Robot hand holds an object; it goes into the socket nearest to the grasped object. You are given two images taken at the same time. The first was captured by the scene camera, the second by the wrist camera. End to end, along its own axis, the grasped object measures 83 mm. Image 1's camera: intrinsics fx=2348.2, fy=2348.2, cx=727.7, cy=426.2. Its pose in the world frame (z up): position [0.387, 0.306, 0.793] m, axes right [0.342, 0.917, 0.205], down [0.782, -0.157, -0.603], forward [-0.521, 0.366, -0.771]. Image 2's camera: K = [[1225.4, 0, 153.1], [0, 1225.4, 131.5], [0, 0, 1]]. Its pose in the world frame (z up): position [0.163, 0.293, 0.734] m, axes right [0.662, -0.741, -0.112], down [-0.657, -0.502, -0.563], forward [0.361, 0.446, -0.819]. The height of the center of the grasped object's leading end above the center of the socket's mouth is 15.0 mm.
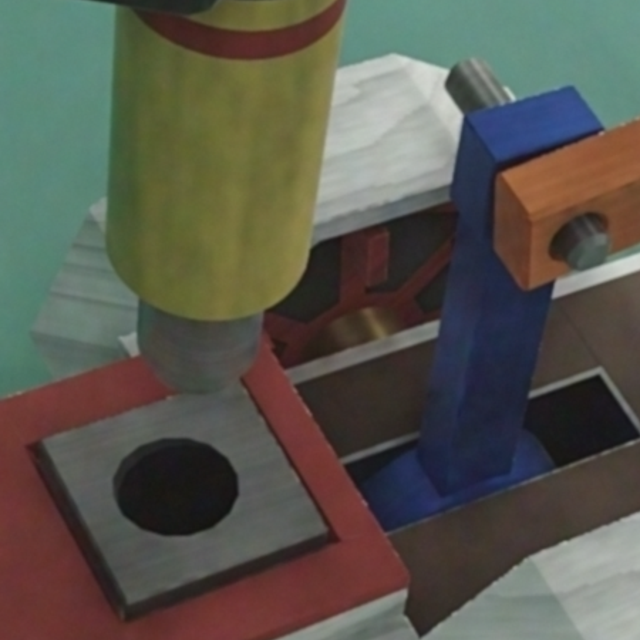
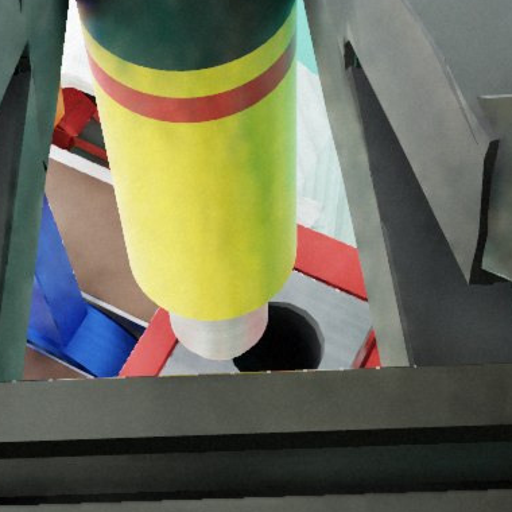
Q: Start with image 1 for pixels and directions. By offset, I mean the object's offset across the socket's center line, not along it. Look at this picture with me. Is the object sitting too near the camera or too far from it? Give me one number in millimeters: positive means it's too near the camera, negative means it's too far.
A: -8 mm

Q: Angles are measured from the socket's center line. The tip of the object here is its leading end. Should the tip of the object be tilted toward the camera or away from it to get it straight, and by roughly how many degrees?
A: Toward the camera, 2°

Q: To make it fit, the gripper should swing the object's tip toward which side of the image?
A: Right

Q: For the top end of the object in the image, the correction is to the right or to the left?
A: left
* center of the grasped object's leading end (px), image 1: (196, 354)
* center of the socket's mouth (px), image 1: (176, 486)
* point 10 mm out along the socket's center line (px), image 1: (178, 436)
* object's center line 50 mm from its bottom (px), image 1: (225, 61)
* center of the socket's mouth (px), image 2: (276, 344)
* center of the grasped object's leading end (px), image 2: (220, 323)
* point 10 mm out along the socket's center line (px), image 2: (274, 315)
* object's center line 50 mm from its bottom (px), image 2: (198, 110)
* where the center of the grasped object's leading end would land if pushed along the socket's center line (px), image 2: (226, 365)
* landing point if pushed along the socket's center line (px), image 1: (192, 431)
